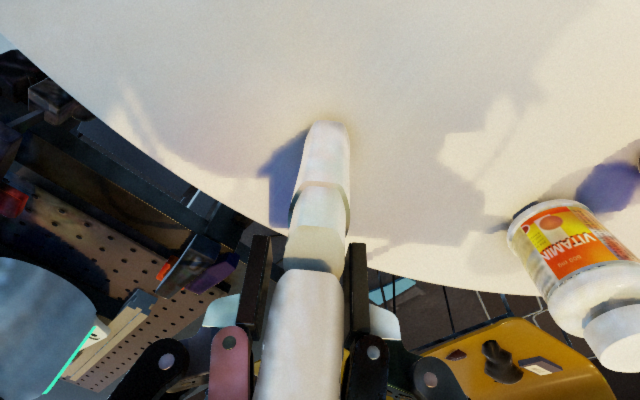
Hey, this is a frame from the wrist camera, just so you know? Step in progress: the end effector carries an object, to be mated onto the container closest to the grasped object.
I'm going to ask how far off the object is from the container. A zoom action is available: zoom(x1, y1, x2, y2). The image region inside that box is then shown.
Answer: zoom(220, 130, 490, 400)
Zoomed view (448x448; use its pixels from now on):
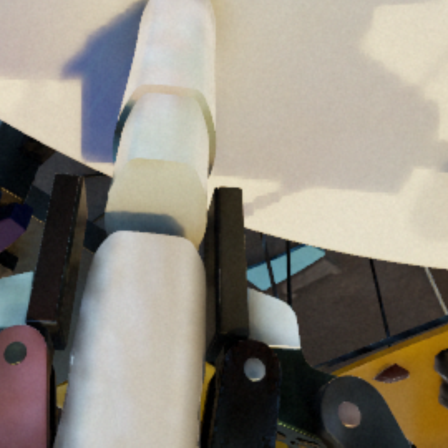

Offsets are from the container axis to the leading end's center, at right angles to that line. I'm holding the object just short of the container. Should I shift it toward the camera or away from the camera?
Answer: I should shift it toward the camera.

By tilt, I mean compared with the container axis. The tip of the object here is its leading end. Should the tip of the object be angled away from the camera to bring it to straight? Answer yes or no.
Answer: yes

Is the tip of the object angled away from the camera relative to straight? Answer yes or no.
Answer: no
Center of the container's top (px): (155, 222)
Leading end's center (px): (146, 282)
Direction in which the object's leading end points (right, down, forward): [0.08, -0.70, 0.70]
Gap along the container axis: 5.4 mm
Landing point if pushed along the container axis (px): (148, 264)
